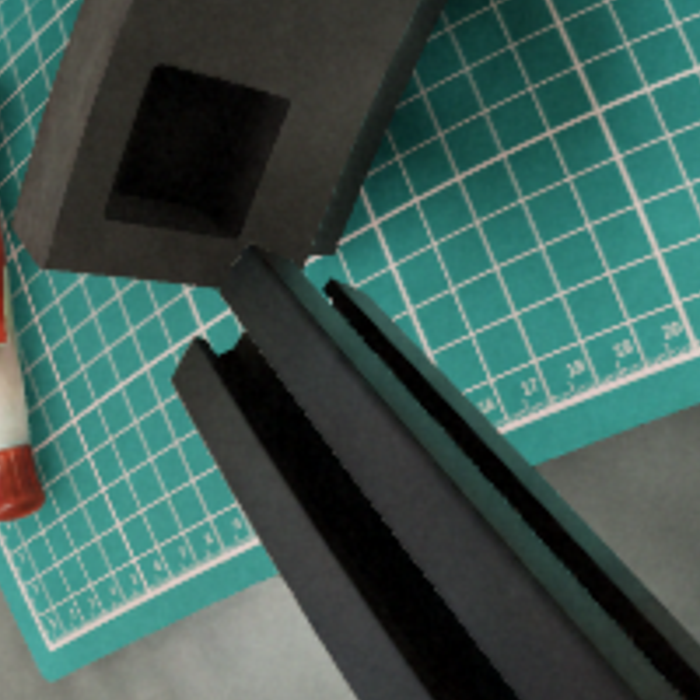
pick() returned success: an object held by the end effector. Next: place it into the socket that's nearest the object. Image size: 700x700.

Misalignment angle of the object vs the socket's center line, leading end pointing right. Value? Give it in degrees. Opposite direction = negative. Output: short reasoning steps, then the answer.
Leading end at (270, 337)
50 mm back along its center line: (468, 595)
If it were straight, that would be at (514, 555)
The difference has a component of 56.1 px left
At about 10.46 px/mm, that's 56.1 / 10.46 = 5.4 mm
Its rear end leans asin(5.4 / 50) = 6° that way, so its leading end points right
Answer: 6

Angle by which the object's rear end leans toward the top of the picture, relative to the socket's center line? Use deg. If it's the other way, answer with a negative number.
-2

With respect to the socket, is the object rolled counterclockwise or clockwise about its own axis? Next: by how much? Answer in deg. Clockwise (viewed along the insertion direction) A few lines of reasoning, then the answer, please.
Across its leading end, its midline runs from (233, 403) to (312, 269)
Matched to the socket, that would run from (244, 405) to (300, 265)
So it's rolled about 10° clockwise
Answer: clockwise, 10°

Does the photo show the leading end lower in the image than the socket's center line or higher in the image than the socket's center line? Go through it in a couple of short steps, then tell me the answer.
Leading end at (270, 337), socket at (198, 155)
Gap along the axis ≈ 26.8 mm
Pushed straight in, it lands at (194, 268)
Its miss has a component of 100.3 px toward the bottom of the picture
Scale that way ≈ 6.15 px/mm
Offset = 100.3 / 6.15 = 16.3 mm
Answer: lower
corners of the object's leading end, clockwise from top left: (247, 241), (371, 295), (293, 420), (167, 384)
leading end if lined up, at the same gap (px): (277, 206)
